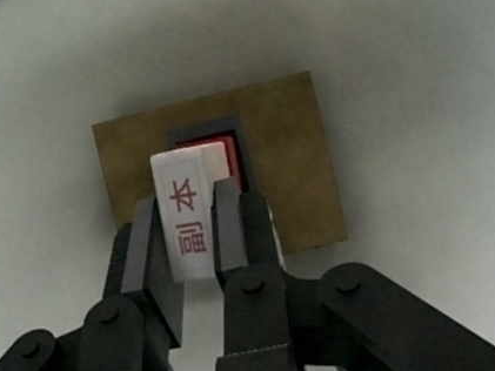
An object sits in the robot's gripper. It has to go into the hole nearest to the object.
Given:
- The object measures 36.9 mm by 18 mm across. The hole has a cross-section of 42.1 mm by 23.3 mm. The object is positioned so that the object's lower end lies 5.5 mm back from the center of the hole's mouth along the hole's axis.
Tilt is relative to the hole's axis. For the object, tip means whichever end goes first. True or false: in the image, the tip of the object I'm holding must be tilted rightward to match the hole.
False
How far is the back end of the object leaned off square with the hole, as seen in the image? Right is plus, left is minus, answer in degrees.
-2°
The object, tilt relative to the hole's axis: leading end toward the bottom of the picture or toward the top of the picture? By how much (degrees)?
0 deg
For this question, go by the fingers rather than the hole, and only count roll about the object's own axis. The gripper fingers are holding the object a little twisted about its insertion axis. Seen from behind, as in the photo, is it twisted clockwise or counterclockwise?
Clockwise
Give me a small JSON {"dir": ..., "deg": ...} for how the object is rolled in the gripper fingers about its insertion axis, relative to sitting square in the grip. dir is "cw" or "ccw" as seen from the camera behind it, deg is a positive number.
{"dir": "cw", "deg": 5}
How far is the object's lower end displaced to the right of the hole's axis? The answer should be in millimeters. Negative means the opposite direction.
+0.1
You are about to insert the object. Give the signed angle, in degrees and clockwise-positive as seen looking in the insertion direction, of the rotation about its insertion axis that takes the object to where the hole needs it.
-3°
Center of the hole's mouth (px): (217, 190)
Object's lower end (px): (216, 191)
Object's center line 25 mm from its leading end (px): (207, 198)
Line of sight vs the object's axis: 9 deg
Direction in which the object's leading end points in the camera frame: [0.16, -0.04, 0.99]
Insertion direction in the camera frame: [0.12, -0.03, 0.99]
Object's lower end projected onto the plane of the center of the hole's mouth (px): (218, 189)
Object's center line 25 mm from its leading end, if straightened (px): (210, 198)
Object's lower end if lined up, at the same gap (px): (216, 191)
